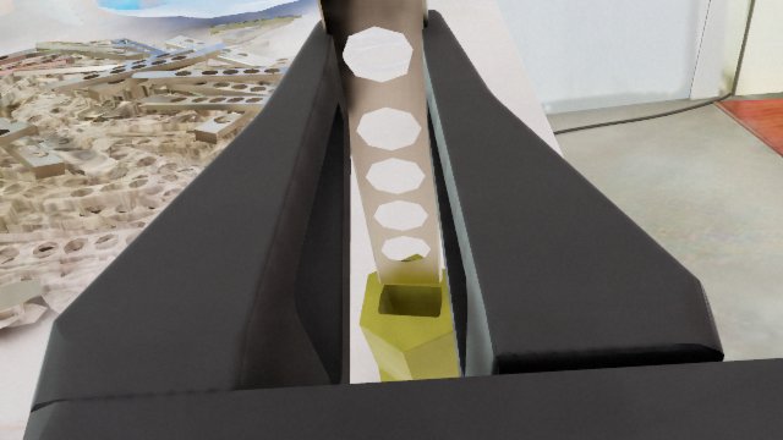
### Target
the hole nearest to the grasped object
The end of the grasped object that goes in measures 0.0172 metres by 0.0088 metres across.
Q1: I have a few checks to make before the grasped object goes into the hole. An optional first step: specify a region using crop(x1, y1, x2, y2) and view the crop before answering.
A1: crop(250, 120, 540, 410)
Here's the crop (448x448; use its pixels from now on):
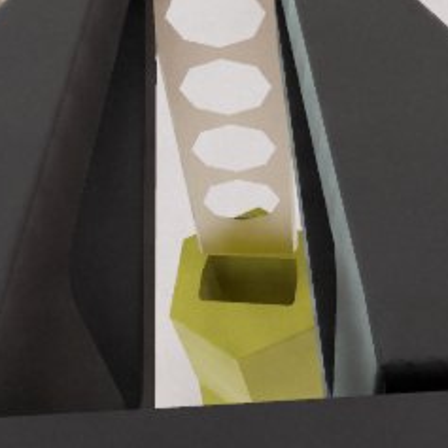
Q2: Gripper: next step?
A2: Tilt the grasped object's tail end 4 degrees to the left, pivoting on its leading end. Turn it 6 degrees clockwise, as seen from its tail end. Move the grasped object 0.22 cm to the left and 0.30 cm nearer to the camera. Then push it straight in.
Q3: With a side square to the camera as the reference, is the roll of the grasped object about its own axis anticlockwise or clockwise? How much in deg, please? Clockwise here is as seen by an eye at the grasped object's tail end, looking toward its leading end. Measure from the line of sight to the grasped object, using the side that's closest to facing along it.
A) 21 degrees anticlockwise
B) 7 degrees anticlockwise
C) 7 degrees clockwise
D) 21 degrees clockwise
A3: C
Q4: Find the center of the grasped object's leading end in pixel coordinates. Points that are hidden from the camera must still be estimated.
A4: [248, 236]
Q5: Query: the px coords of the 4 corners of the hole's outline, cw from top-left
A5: [204, 254], [299, 259], [294, 305], [197, 300]
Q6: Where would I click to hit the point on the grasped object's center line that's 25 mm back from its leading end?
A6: [238, 156]
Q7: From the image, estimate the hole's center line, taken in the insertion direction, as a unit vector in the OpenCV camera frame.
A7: [0.16, 0.56, 0.81]
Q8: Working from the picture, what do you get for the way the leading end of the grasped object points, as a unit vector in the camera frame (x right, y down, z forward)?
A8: [0.09, 0.57, 0.82]
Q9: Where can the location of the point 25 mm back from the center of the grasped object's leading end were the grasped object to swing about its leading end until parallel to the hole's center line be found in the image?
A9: [227, 157]
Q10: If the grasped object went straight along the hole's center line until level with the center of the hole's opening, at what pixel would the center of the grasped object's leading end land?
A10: [256, 262]
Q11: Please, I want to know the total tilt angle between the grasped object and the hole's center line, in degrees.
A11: 4
